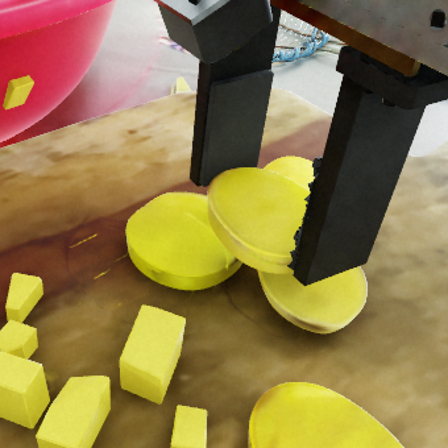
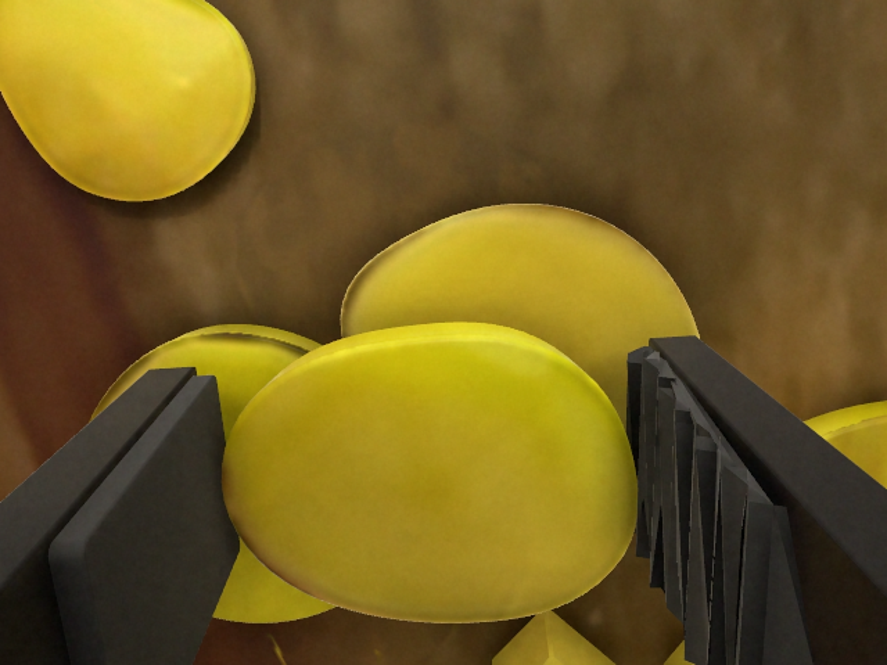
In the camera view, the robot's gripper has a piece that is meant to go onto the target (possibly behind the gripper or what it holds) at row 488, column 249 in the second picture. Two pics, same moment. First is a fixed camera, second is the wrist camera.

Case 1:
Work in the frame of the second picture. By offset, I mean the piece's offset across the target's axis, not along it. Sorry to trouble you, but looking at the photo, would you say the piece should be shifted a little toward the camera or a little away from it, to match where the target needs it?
away

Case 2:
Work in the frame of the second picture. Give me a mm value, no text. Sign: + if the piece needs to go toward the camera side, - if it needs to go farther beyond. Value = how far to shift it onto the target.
-21

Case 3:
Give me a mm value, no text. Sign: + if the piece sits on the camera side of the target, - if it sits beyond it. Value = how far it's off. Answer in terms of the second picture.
21

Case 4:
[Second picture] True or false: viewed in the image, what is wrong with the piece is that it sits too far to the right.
True

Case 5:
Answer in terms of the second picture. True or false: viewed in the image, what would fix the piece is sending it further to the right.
False
